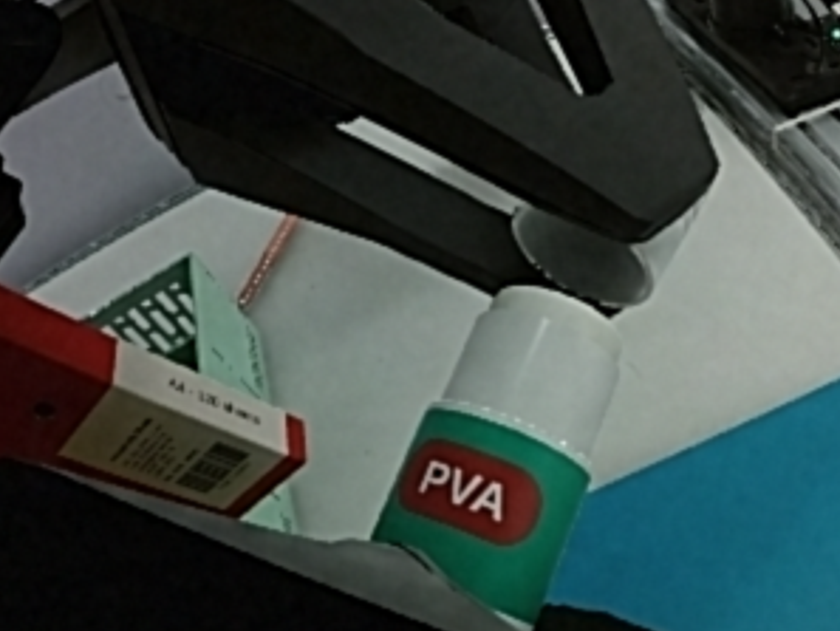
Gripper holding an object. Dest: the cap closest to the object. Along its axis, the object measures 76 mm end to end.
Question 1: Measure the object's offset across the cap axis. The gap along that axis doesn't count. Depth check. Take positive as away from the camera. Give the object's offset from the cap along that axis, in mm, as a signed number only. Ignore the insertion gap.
-2.3

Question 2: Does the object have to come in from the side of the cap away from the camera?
No

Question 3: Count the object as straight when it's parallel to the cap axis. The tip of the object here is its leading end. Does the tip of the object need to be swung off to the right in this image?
Yes.

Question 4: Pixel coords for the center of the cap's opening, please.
[580, 256]

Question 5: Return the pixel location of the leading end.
[559, 319]

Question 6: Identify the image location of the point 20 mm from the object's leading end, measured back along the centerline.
[493, 480]

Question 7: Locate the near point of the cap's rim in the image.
[601, 221]

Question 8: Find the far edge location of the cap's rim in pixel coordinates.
[562, 285]

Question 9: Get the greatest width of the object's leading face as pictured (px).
138

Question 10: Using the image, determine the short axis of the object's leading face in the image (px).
53

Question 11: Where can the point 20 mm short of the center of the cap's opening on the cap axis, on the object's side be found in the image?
[497, 386]

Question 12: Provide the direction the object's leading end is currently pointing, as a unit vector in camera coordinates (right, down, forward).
[0.37, -0.90, 0.22]

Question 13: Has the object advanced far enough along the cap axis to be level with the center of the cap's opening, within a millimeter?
no

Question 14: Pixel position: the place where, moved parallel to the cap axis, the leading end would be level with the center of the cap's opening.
[599, 256]

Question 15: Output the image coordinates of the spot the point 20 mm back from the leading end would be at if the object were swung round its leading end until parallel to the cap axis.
[468, 465]
